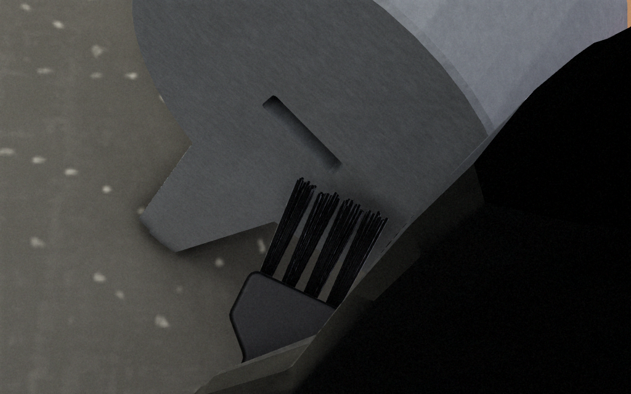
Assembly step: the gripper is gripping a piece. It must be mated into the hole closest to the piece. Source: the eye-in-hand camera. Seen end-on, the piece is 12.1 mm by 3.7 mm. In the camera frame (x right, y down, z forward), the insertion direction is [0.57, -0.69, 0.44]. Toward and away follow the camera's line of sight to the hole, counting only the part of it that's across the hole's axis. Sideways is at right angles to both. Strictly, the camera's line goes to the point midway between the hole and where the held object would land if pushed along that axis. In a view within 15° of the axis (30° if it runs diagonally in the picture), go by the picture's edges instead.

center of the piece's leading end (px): [344, 195]
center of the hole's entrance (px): [303, 136]
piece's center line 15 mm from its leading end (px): [290, 308]
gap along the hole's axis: 4 mm
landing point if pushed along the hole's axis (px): [363, 171]
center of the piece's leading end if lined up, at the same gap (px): [283, 158]
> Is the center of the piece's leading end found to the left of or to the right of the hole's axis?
right
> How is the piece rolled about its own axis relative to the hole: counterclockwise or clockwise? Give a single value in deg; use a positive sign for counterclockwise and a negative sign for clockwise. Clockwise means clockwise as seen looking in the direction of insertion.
20
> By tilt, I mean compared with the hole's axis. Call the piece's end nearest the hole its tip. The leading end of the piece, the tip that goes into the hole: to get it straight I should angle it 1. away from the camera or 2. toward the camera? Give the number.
1
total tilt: 17 degrees
